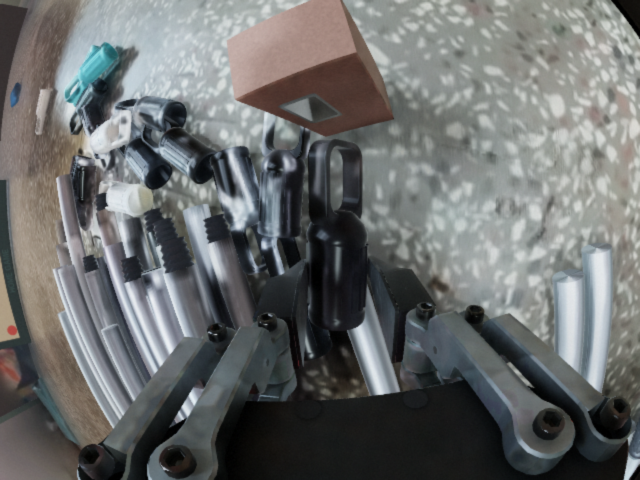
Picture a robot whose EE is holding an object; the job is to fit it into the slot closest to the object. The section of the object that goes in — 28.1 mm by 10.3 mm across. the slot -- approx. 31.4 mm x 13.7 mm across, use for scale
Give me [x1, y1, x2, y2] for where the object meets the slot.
[180, 80, 480, 380]
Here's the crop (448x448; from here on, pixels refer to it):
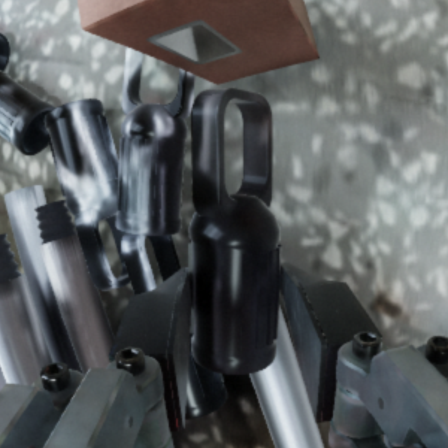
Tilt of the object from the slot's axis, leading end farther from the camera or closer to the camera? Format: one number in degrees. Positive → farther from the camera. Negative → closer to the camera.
-5
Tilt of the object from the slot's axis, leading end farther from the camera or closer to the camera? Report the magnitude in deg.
closer, 5°
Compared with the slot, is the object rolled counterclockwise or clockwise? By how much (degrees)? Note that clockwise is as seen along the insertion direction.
counterclockwise, 18°
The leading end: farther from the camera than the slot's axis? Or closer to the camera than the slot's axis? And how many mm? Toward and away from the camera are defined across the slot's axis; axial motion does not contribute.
farther, 2 mm
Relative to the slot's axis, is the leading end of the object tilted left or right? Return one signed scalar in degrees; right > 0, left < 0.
+13
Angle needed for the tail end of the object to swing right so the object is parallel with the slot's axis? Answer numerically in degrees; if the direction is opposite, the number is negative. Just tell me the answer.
+13
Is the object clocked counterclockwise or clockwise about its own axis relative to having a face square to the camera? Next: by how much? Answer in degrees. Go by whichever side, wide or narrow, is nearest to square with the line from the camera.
counterclockwise, 35°
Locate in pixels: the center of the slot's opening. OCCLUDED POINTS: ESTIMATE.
(199, 45)
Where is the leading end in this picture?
(234, 91)
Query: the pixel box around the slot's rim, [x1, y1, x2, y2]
[153, 23, 237, 62]
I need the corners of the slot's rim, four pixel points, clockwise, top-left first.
(153, 40), (200, 23), (237, 51), (198, 62)
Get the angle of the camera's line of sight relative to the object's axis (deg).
83°
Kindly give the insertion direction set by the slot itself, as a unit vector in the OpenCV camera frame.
[-0.20, -0.97, -0.11]
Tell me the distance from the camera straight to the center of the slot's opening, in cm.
13.1 cm
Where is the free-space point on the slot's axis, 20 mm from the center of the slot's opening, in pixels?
(213, 109)
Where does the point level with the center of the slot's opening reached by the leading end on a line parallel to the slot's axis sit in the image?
(223, 42)
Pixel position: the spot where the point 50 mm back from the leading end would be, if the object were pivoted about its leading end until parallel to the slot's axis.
(268, 258)
